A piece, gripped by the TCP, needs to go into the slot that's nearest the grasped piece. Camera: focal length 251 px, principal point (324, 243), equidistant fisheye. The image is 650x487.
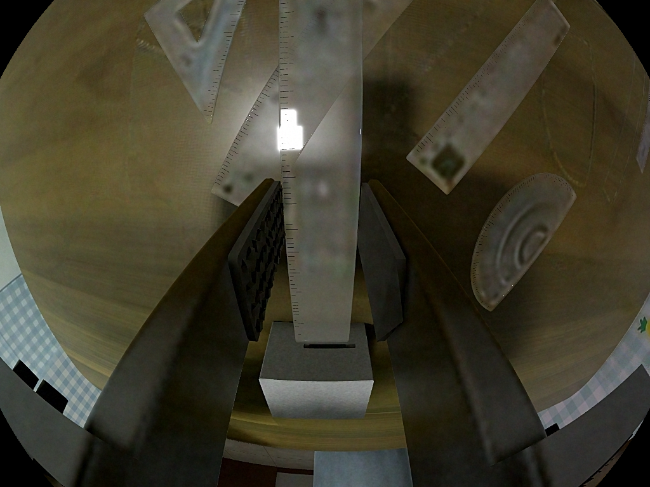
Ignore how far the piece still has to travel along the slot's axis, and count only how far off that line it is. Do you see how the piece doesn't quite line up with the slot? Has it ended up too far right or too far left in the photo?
It's ended up too far left.
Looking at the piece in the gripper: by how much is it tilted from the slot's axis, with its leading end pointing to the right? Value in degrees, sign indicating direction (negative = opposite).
0
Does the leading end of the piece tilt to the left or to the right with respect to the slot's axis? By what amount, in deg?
0°
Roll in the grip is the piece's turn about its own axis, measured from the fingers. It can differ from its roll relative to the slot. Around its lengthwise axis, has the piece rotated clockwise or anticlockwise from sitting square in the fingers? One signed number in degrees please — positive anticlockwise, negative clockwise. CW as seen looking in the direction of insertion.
-1
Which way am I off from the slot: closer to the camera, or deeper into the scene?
Closer to the camera.
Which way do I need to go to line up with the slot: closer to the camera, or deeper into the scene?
Deeper into the scene.
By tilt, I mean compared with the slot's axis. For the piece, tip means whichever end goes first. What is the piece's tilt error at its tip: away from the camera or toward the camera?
The tip is off by 2° away from the camera.
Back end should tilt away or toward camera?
away
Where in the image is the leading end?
(321, 342)
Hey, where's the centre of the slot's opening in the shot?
(329, 346)
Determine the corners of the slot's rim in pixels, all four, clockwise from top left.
(303, 343), (355, 343), (355, 348), (303, 348)
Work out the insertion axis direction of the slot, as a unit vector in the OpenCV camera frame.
[0.00, 0.90, 0.43]
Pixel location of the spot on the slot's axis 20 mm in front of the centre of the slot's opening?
(329, 321)
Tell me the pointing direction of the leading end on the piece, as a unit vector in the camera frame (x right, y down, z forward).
[0.00, 0.89, 0.46]
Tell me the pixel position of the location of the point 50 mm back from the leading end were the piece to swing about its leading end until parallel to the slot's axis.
(320, 259)
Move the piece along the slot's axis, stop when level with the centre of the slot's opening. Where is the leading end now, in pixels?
(322, 353)
